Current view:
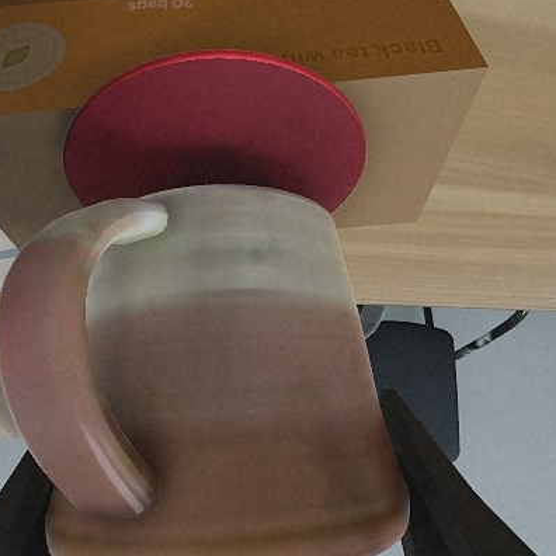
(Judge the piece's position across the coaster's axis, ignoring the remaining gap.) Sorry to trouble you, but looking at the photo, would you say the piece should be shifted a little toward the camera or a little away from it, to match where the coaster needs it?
toward
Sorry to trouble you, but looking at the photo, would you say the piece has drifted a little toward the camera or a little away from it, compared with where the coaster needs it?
away
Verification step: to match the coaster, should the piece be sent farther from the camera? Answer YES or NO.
NO
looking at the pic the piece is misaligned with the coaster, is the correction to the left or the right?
to the right
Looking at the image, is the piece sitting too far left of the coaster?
Yes
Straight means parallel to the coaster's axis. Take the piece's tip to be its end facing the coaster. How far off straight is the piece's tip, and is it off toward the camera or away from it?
9°, toward the camera
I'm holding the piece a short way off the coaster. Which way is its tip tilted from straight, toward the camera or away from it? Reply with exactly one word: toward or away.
toward
